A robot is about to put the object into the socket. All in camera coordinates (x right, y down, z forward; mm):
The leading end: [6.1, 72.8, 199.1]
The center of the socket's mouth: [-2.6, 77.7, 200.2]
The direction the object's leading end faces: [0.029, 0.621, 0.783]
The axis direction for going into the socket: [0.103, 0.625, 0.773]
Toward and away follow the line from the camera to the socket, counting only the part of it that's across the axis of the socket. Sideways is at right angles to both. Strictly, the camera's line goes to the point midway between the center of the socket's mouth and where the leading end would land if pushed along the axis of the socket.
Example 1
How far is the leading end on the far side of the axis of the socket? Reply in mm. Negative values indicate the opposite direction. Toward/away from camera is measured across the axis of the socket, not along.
1

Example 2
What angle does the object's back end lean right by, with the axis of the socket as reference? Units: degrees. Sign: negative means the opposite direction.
4

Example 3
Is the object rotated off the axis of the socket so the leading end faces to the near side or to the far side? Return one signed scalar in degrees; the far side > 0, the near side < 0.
2

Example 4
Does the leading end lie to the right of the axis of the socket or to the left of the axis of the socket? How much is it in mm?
right, 10 mm
